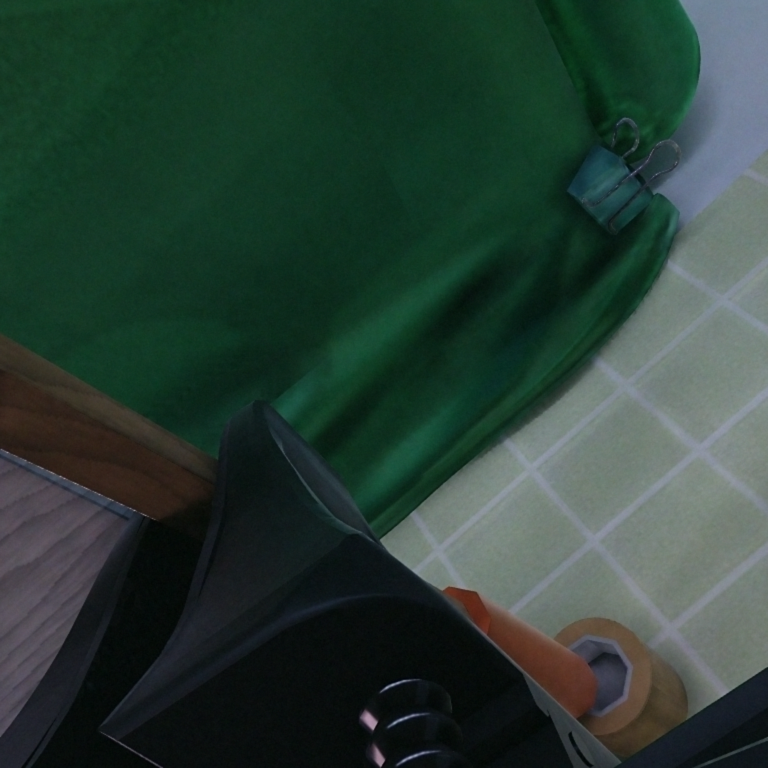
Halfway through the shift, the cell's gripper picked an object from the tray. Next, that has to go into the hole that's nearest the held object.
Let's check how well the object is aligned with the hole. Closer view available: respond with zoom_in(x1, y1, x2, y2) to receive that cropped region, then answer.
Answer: zoom_in(420, 558, 630, 768)
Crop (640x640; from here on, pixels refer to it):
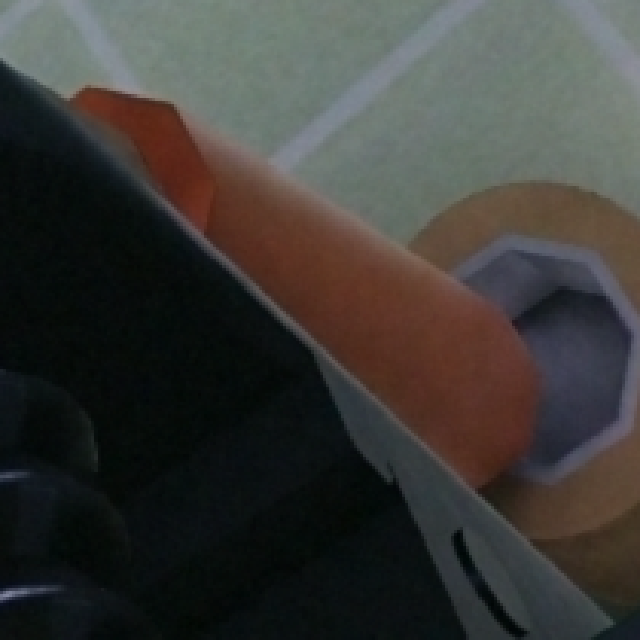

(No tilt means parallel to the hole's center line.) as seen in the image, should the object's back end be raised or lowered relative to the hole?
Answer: it should be raised.

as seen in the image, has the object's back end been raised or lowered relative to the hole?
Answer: it's been lowered.

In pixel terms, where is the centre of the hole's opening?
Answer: (528, 355)

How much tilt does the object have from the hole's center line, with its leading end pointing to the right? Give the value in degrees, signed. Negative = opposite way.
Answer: -3

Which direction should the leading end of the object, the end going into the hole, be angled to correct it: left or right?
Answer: right

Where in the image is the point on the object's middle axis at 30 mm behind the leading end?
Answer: (331, 330)

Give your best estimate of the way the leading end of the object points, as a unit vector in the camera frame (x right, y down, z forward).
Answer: [0.49, 0.44, 0.75]

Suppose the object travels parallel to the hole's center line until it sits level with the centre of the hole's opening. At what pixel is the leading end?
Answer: (467, 402)

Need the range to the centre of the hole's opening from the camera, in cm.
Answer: 24.7 cm

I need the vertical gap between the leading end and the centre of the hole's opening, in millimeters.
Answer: 3.9 mm

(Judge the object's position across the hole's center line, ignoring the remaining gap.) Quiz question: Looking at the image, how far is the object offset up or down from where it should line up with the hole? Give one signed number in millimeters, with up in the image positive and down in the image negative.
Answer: -3.2 mm

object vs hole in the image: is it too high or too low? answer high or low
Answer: low

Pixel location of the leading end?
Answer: (451, 392)
